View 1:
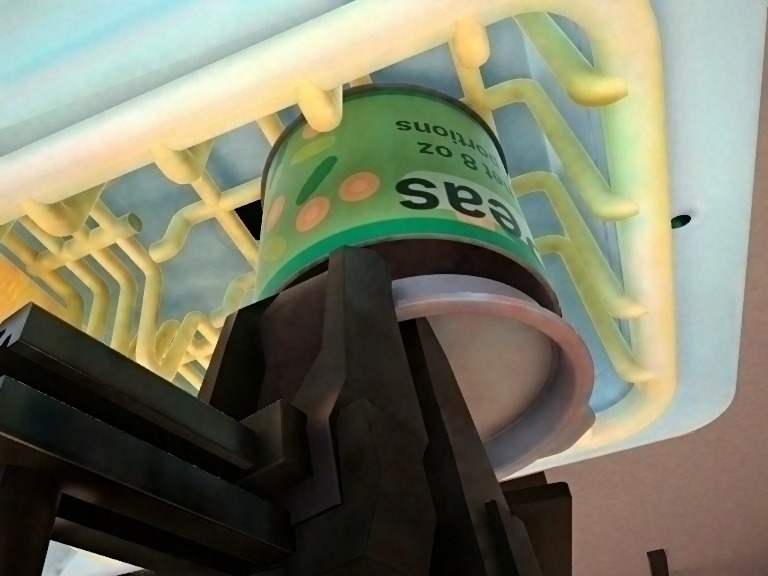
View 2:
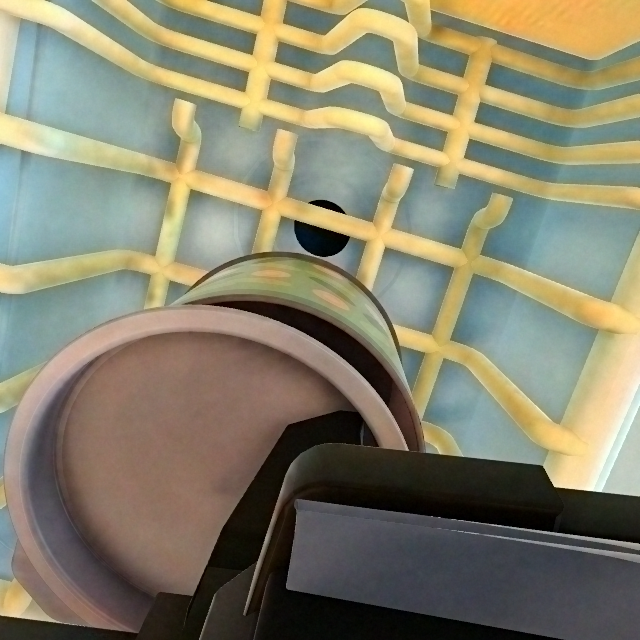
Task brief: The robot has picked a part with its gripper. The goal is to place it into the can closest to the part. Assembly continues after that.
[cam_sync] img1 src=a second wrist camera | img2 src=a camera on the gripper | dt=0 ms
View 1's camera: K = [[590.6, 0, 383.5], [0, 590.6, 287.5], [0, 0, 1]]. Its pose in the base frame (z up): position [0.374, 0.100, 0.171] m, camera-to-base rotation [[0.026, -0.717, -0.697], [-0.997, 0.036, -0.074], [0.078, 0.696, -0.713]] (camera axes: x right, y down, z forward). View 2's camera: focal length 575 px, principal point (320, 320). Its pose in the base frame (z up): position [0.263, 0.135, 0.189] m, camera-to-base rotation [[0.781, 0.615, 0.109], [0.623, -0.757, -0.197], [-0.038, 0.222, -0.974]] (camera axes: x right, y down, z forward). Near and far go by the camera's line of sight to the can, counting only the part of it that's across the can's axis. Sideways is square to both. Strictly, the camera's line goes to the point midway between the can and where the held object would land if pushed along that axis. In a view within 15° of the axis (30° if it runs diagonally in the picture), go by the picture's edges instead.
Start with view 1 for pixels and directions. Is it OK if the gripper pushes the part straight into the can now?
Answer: No. Swing the part's tail end 4° to the left, pivoting on its leading end. Move the part 2 mm to the left and 4 mm nearer to the camera. Then slide it straight in.
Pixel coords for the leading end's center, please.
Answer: (417, 380)
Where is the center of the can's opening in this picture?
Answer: (406, 354)
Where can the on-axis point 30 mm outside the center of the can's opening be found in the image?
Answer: (425, 492)
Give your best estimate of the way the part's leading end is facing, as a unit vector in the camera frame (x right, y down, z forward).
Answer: [-0.15, -0.68, 0.72]
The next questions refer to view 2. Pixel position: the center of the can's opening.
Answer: (249, 466)
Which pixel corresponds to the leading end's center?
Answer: (221, 472)
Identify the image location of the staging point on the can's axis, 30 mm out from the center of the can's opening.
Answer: (212, 574)
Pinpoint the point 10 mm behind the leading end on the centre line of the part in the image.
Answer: (206, 506)
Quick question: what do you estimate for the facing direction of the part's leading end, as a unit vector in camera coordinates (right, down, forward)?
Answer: [0.07, -0.29, 0.96]
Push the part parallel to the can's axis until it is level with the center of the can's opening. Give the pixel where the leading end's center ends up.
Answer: (225, 462)
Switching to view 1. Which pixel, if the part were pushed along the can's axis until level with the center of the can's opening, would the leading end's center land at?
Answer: (415, 365)
